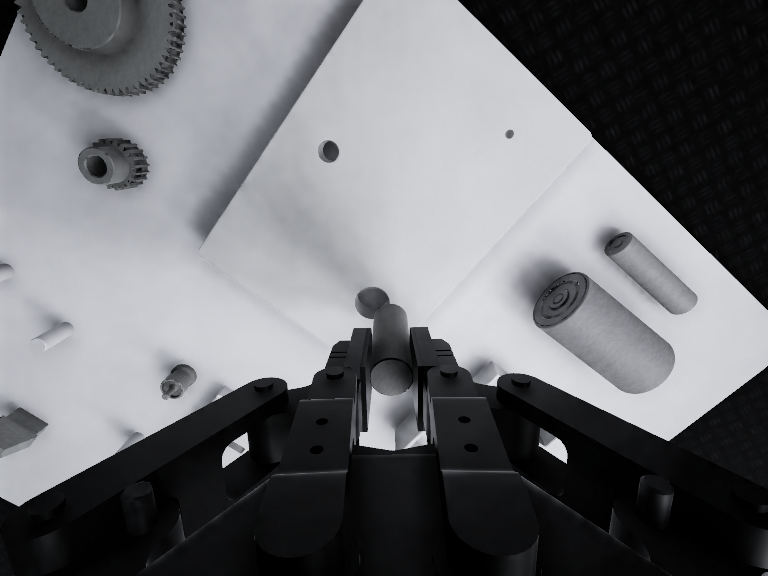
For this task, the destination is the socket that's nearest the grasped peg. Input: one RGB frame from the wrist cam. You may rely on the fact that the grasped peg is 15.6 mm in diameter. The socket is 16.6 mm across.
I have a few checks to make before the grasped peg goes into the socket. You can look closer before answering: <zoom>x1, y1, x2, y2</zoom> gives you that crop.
<zoom>330, 280, 450, 400</zoom>
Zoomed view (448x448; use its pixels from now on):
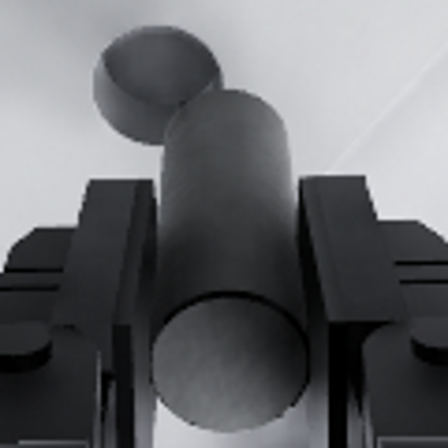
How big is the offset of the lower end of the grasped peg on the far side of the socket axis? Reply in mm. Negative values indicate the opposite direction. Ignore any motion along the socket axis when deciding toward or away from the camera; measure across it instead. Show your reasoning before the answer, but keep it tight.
Leading end at (226, 145), socket at (157, 86)
Gap along the axis ≈ 10.3 mm
Pushed straight in, it lands at (226, 112)
Its miss has a component of 21.6 px farther from the camera
Scale that way ≈ 7.09 px/mm
Offset = 21.6 / 7.09 = 3.0 mm
So: 3.0
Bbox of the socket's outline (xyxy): [92, 25, 222, 145]
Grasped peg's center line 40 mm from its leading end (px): (228, 315)
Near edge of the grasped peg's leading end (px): (230, 87)
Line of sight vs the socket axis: 23 degrees
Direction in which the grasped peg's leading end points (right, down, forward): [0.01, -0.35, 0.94]
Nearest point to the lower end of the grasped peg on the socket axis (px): (153, 118)
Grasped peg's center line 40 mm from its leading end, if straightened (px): (225, 313)
